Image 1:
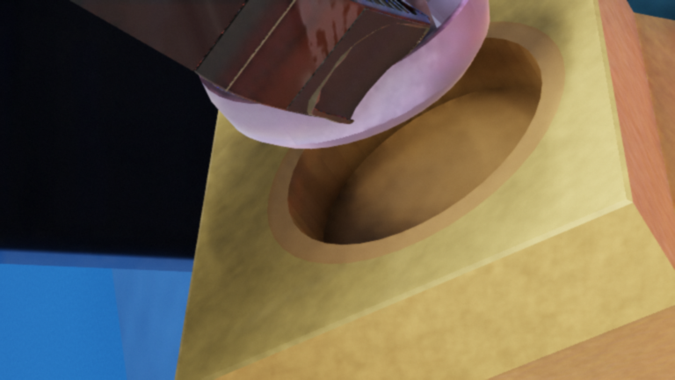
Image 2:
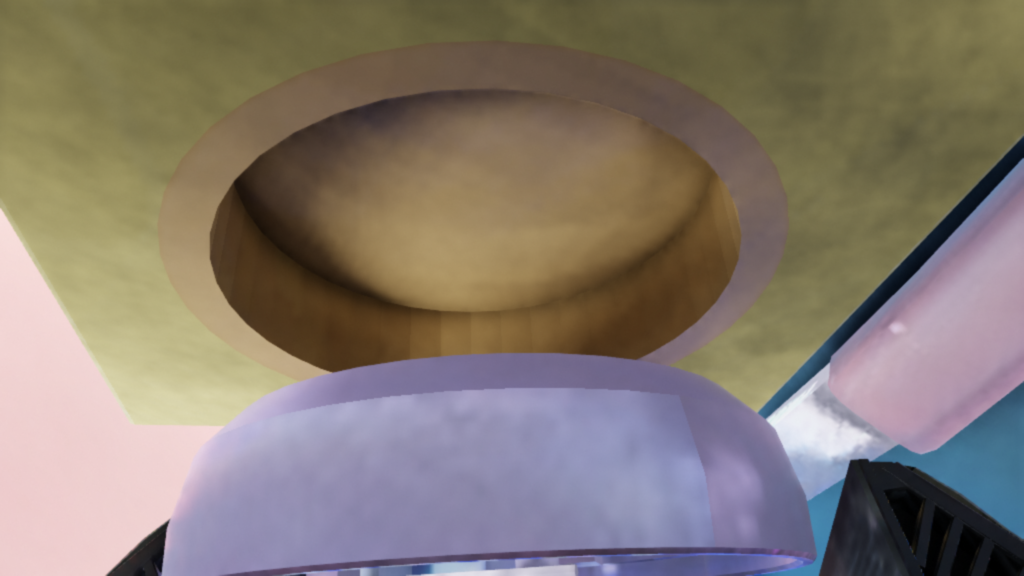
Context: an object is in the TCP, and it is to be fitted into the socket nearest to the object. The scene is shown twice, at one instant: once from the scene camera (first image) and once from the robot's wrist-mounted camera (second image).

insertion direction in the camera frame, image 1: [0.52, 0.69, 0.51]
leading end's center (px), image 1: (361, 71)
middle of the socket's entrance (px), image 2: (480, 282)
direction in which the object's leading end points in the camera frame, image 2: [-0.05, -0.92, 0.39]
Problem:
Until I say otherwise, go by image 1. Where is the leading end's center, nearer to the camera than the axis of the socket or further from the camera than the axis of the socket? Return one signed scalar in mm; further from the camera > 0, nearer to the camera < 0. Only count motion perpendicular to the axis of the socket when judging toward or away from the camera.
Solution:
0.5
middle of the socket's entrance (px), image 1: (411, 136)
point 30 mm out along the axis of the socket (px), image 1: (342, 37)
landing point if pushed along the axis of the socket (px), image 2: (483, 278)
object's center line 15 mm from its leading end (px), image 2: (493, 570)
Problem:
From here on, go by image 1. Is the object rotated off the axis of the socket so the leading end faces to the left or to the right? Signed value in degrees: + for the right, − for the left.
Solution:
-10
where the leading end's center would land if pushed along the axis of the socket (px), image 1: (408, 137)
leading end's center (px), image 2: (488, 429)
